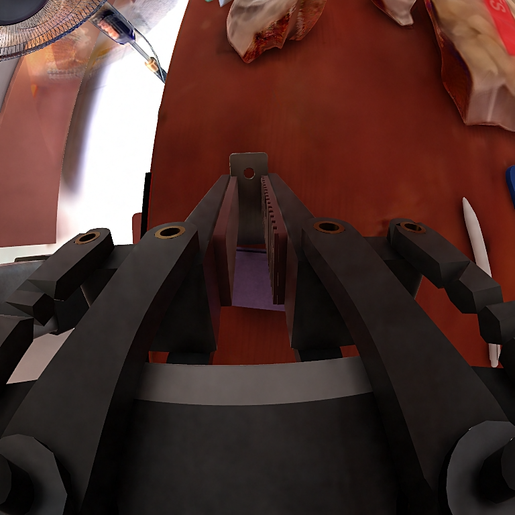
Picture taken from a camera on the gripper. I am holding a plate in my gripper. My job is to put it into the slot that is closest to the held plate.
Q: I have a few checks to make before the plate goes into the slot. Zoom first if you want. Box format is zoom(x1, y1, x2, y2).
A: zoom(170, 120, 330, 280)
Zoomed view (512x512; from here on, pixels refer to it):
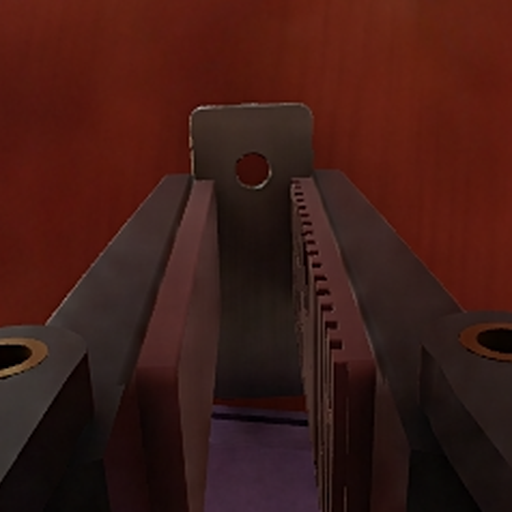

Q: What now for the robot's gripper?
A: Swing the plate's rear end 3° right and 4° farther from the camera, pivoting on its leading end. Roll it 12° clockwise, as seen from its rear end. Shift the plate 1 mm right and 5 mm closer to the camera. Then guide it straight in.
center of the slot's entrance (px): (264, 419)
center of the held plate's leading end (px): (261, 397)
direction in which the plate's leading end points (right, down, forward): [0.03, 0.87, 0.49]
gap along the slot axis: 2 mm
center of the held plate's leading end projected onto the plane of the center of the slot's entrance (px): (261, 407)
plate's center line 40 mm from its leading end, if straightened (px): (265, 154)
